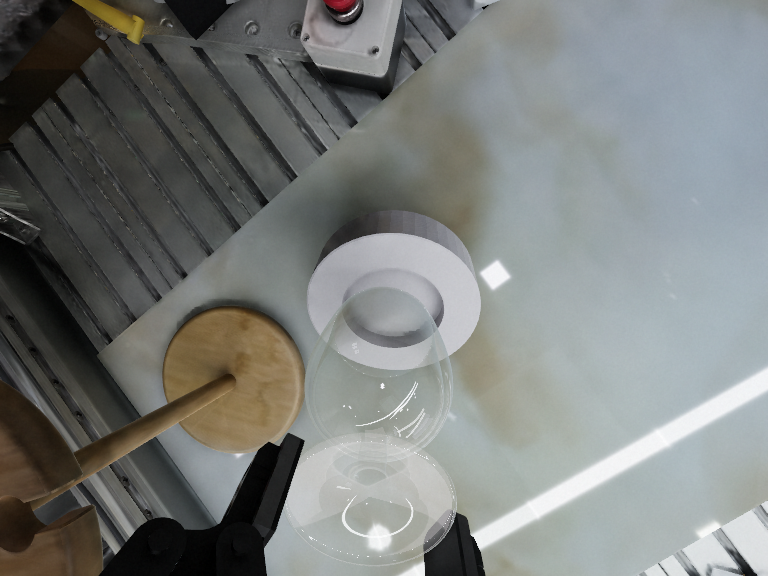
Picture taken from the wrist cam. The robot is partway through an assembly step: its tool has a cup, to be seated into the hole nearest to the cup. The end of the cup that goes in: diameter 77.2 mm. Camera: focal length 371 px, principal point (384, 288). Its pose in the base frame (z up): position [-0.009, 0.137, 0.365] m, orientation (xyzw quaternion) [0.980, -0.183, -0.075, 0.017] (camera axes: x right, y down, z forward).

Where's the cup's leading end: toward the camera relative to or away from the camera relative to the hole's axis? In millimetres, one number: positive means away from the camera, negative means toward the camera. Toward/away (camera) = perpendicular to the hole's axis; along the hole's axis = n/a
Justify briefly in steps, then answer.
Leading end at (383, 334), hole at (392, 311)
Gap along the axis ≈ 34.2 mm
Pushed straight in, it lands at (385, 304)
Its miss has a component of 5.8 px toward the camera
Scale that way ≈ 0.98 px/mm
Offset = 5.8 / 0.98 = 5.9 mm
So: -5.9
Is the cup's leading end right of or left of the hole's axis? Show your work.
Leading end at (383, 334), hole at (392, 311)
Gap along the axis ≈ 34.2 mm
Pushed straight in, it lands at (385, 304)
Its miss has a component of 7.1 px left
Scale that way ≈ 1.26 px/mm
Offset = 7.1 / 1.26 = 5.6 mm
So: Left
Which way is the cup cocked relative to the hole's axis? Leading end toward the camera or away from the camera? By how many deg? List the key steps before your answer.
Leading end at (383, 334)
50 mm back along its center line: (380, 373)
If it were straight, that would be at (377, 390)
The difference has a component of 14.9 px toward the camera
At about 1.11 px/mm, that's 14.9 / 1.11 = 13.4 mm
Its rear end leans asin(13.4 / 50) = 16° that way, so its leading end points away from the camera
So: 16° away
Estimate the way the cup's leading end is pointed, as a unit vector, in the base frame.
[0.01, 0.30, -0.95]
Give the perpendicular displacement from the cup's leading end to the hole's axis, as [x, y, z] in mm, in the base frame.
[2.5, -6.8, -3.7]
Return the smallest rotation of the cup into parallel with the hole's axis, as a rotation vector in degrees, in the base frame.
[14, -7, -2]
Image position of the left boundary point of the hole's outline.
(341, 306)
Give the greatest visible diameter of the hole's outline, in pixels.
102
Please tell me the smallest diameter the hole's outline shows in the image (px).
79
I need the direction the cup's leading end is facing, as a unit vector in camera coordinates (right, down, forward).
[0.04, -0.34, 0.94]
